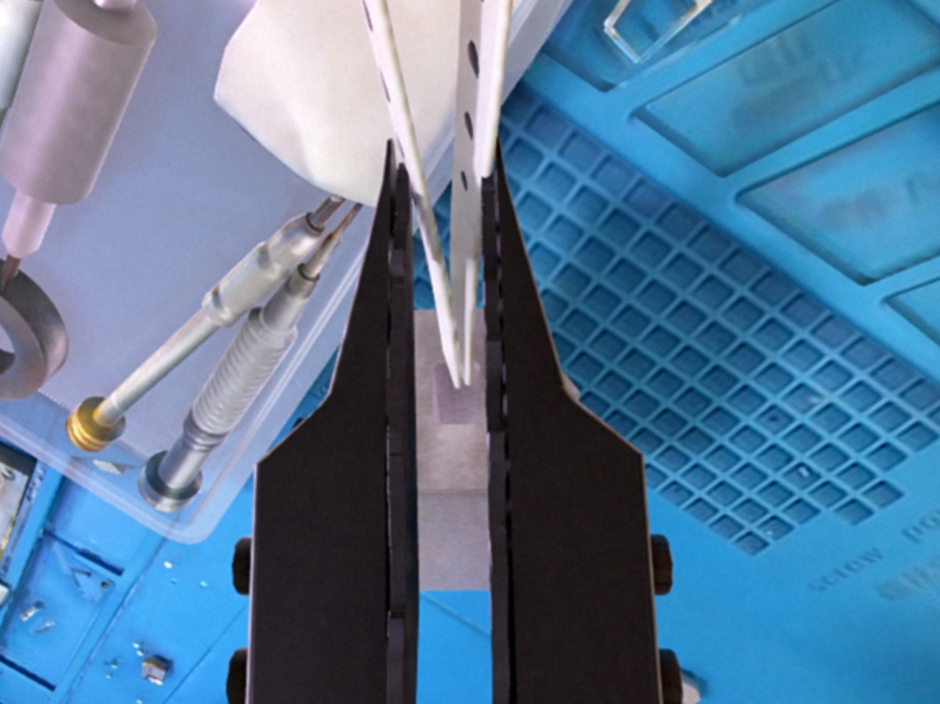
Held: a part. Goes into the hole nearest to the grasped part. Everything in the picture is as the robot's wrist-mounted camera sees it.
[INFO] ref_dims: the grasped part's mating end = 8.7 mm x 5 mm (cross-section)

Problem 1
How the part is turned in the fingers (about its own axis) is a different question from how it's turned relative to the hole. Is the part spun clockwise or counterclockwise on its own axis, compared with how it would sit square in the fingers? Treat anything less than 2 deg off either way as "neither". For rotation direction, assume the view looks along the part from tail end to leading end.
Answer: counterclockwise
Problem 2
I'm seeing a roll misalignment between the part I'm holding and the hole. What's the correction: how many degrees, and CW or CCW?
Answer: 16° CW
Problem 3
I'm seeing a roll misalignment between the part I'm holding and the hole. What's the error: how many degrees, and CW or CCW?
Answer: 16° CCW
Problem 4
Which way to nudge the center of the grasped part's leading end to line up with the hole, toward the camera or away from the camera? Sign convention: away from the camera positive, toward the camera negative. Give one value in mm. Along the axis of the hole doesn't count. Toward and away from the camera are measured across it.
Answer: -3
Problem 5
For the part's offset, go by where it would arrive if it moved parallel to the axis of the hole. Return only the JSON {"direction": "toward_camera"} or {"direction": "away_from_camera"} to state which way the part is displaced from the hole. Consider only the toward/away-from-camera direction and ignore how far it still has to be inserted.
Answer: {"direction": "away_from_camera"}
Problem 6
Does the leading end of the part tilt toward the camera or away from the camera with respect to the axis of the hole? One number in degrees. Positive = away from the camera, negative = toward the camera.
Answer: 4
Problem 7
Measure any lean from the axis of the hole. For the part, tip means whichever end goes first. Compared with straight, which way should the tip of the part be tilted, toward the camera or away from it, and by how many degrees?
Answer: Toward the camera, 4°
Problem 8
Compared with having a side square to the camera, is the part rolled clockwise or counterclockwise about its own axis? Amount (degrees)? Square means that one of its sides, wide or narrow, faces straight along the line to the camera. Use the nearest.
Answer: 13 deg counterclockwise
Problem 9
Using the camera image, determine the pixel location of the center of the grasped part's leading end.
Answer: (457, 365)
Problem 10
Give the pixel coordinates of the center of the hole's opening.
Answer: (456, 392)
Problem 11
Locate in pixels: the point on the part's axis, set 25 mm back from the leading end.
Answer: (451, 273)
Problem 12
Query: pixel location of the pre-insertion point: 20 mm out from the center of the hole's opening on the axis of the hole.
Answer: (451, 317)
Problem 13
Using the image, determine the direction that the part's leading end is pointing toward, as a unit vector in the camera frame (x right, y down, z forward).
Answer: [0.06, 0.47, 0.88]
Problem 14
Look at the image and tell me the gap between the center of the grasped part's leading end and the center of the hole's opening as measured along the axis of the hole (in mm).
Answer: 3
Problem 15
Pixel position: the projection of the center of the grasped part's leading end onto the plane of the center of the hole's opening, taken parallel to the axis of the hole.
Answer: (458, 375)
